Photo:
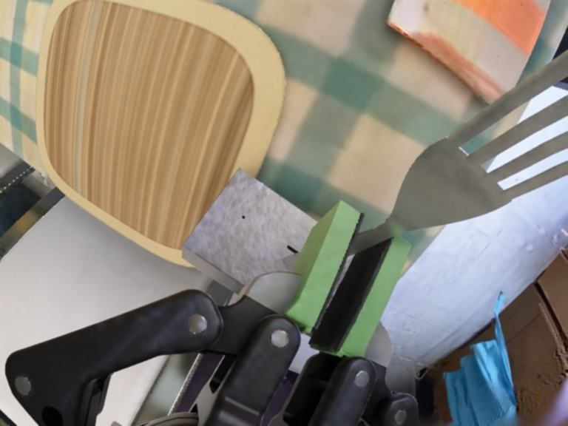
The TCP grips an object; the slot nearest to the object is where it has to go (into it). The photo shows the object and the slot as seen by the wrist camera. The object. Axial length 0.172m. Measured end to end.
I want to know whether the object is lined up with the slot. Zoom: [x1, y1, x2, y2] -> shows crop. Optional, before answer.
[220, 230, 320, 330]
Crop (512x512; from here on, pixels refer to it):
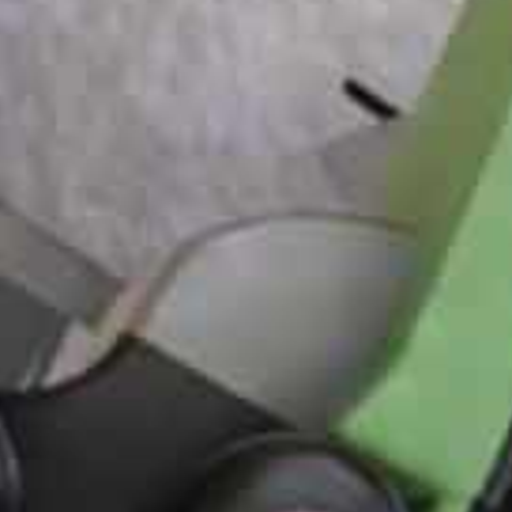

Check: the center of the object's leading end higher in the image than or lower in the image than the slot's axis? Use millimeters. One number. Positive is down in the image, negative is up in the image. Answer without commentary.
6.0

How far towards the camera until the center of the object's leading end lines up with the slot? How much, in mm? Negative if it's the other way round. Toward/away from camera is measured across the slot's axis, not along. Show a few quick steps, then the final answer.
Leading end at (354, 195), slot at (397, 121)
Gap along the axis ≈ 3.1 mm
Pushed straight in, it lands at (345, 199)
Its miss has a component of 80.1 px towards the camera
Scale that way ≈ 7.53 px/mm
Offset = 80.1 / 7.53 = 10.6 mm
Answer: -10.6

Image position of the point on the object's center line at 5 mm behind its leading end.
(366, 190)

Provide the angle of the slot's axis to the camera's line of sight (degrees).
25°

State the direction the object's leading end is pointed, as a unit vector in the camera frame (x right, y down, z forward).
[-0.26, 0.30, 0.92]

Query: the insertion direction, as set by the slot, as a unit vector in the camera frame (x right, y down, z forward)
[-0.34, 0.32, 0.89]

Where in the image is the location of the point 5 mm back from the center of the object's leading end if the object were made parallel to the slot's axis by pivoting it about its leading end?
(369, 189)
